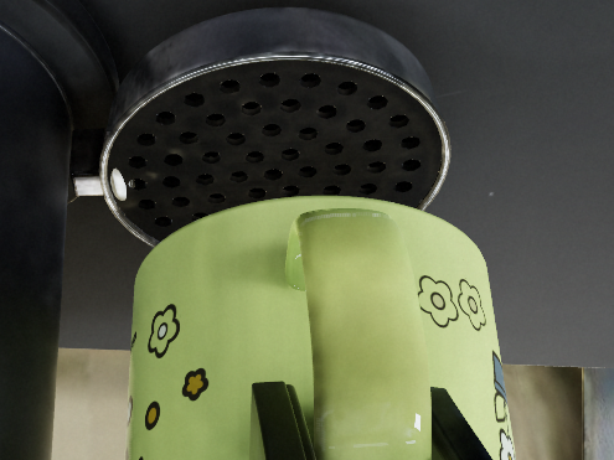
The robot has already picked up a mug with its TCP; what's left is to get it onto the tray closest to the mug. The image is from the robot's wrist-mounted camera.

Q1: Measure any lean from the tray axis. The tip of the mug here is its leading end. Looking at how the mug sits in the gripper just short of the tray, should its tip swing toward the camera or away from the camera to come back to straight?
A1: Its tip should swing 2° away from the camera.

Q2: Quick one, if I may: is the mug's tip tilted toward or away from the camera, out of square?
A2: Toward

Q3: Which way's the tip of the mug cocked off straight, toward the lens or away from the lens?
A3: Toward

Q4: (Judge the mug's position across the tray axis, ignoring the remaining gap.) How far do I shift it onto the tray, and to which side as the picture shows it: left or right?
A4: 10.5 mm to the left

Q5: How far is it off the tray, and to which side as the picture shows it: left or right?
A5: 10.5 mm to the right

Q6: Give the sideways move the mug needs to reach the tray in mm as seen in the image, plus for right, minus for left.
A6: -10.5 mm
